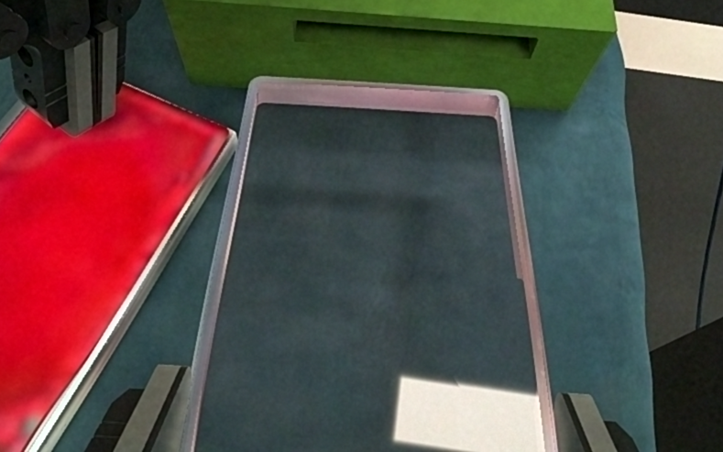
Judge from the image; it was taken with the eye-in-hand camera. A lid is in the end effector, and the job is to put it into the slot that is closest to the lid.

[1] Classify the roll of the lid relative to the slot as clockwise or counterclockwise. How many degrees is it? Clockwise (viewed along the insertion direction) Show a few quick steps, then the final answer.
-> Across its leading end, its midline runs from (254, 86) to (500, 100)
Matched to the slot, that would run from (254, 85) to (500, 100)
So it's rolled about 0°
Final answer: 0 degrees

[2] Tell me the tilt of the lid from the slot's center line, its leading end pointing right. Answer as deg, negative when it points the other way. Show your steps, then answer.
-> Leading end at (378, 93)
50 mm back along its center line: (374, 227)
If it were straight, that would be at (370, 242)
The difference has a component of 4.3 px right
At about 3.53 px/mm, that's 4.3 / 3.53 = 1.2 mm
Its back end leans asin(1.2 / 50) = 1° that way, so its leading end points left
Final answer: -1

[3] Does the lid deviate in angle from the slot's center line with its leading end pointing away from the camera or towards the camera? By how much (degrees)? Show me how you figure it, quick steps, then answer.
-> If it were straight, the lid would be seen about 59° from end-on
It's seen about 48° from end-on
Its back end leans 59 - 48 = 11° towards the camera, so its leading end points away from the camera
Final answer: 11 degrees away

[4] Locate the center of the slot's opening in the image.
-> (414, 39)

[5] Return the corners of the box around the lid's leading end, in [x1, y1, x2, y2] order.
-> [253, 73, 504, 111]

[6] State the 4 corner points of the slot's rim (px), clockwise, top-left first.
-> (292, 19), (539, 37), (530, 59), (293, 41)

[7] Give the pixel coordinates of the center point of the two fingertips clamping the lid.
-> (372, 401)

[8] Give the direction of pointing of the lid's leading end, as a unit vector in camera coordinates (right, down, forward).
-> [0.02, -0.74, 0.67]

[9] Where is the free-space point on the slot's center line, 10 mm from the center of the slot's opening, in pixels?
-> (414, 64)

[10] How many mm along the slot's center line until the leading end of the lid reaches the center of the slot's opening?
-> 22.1 mm

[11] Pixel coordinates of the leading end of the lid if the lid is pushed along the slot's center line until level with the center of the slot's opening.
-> (381, 37)

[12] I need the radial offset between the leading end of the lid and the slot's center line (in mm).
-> 11.4
